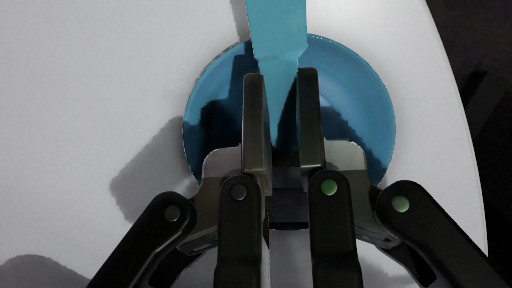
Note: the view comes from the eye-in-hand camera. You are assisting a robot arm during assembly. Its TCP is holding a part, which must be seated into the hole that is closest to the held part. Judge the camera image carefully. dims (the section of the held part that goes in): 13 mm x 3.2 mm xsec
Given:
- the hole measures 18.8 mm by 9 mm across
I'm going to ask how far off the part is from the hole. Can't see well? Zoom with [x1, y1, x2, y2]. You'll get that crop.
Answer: [240, 50, 370, 180]
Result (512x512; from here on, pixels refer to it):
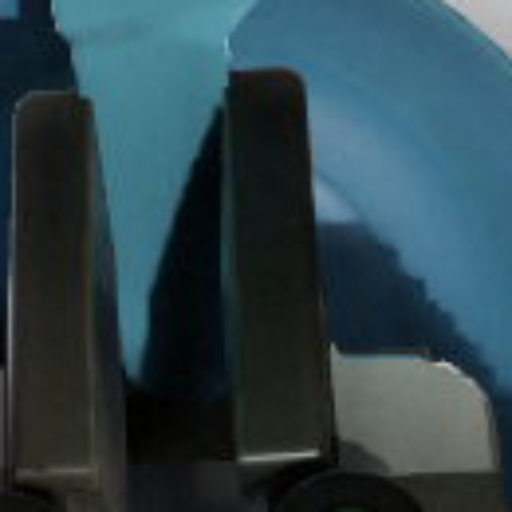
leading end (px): (191, 392)
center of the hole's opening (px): (191, 427)
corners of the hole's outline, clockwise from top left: (105, 396), (278, 389), (280, 458), (102, 464)
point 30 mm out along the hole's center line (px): (166, 240)
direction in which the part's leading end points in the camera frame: [0.13, 0.55, 0.82]
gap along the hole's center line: 1.9 mm
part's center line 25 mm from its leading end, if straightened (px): (170, 237)

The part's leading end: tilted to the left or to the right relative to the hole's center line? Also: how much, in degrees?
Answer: 0°

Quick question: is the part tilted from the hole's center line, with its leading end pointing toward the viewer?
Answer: no

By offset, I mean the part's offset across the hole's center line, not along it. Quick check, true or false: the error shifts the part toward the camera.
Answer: False

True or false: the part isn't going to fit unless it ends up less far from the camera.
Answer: True
